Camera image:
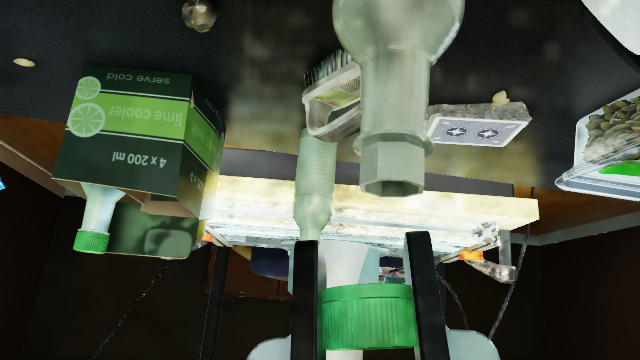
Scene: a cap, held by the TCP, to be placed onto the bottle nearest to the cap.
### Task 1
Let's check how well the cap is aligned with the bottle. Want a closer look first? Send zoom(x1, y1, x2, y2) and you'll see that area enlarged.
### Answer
zoom(190, 50, 500, 360)
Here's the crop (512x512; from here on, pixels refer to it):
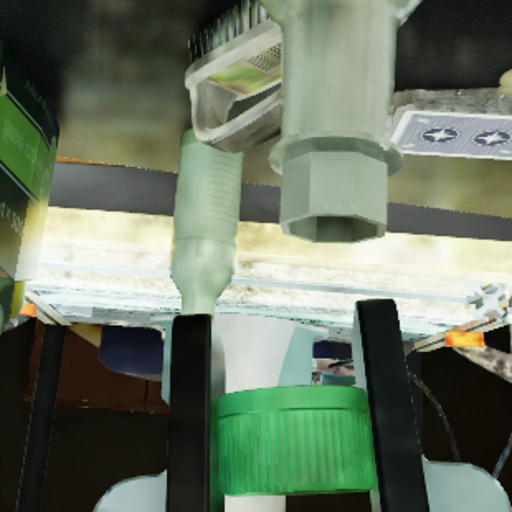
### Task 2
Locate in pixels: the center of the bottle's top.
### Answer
(332, 229)
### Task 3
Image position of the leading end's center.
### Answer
(290, 395)
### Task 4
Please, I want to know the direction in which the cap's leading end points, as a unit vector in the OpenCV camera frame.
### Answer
[-0.04, -0.93, 0.37]
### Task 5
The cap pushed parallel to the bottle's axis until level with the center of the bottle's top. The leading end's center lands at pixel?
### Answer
(298, 221)
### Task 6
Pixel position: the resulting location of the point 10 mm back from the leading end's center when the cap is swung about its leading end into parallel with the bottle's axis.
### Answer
(287, 456)
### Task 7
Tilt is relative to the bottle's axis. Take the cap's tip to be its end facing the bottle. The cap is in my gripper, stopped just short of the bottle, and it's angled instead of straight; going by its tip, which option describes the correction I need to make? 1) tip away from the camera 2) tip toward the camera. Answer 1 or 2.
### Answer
2
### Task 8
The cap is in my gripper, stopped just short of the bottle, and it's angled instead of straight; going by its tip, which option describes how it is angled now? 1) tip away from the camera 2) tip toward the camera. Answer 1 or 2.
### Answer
1
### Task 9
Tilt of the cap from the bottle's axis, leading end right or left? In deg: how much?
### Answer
7° left
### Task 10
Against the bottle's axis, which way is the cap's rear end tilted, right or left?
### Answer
Right
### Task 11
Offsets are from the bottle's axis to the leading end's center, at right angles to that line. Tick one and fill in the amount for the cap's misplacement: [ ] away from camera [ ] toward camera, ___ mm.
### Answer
Toward camera, 4.2 mm
